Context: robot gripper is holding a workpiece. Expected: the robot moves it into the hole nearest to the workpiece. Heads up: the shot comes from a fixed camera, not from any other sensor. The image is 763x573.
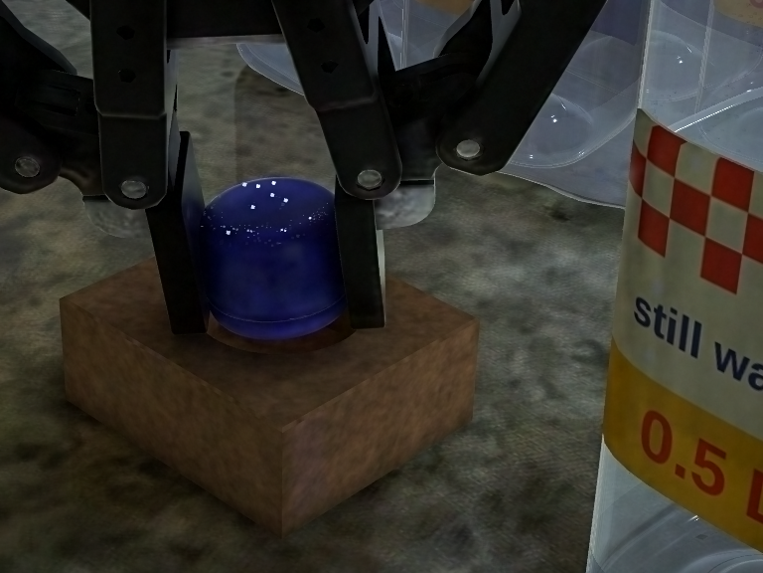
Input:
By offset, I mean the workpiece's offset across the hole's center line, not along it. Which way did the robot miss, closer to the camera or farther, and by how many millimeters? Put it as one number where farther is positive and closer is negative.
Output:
-6.8 mm
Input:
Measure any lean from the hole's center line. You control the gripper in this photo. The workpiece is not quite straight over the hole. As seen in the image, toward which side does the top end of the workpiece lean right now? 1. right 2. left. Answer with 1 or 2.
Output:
2
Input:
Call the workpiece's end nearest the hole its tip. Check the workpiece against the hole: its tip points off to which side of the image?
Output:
Right
